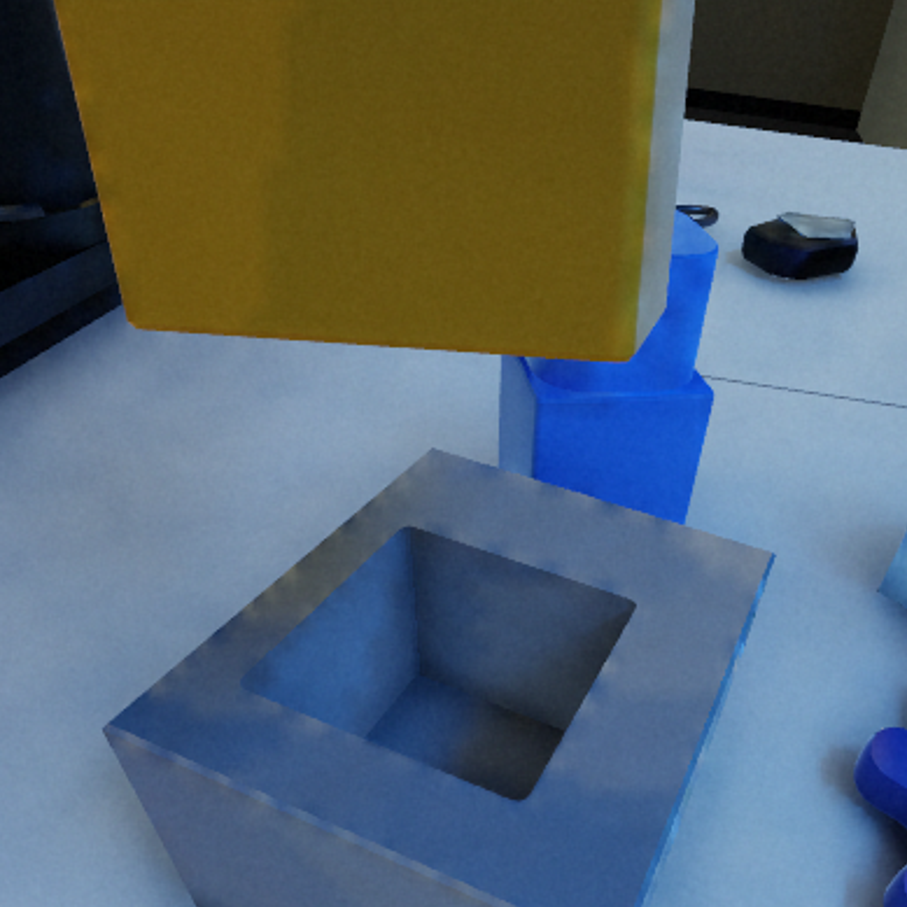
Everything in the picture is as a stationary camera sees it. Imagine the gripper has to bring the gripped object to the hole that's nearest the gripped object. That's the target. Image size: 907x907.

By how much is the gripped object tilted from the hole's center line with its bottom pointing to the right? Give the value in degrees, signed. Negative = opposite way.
+1
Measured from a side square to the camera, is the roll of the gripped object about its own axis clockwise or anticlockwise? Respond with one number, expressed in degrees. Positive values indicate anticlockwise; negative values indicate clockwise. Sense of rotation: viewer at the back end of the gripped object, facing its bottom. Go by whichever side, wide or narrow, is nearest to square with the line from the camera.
-18
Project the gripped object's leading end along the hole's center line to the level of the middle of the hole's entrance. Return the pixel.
(455, 652)
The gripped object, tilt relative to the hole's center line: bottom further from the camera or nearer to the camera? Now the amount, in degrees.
Nearer, 15 degrees
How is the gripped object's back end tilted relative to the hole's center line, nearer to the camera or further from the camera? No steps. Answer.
Further
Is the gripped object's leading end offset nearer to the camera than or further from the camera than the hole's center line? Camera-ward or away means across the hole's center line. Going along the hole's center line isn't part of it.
Nearer
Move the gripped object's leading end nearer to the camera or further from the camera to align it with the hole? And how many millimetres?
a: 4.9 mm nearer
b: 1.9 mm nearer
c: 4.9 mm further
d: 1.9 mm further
d
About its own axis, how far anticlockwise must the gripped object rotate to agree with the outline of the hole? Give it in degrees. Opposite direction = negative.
-12
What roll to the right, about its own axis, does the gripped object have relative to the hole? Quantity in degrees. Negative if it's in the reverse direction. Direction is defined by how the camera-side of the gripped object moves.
+12
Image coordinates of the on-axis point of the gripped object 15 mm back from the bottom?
(437, 67)
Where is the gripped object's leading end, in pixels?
(447, 318)
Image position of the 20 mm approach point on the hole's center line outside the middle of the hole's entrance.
(450, 479)
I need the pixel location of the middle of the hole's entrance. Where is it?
(454, 640)
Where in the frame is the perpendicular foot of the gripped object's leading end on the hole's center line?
(446, 309)
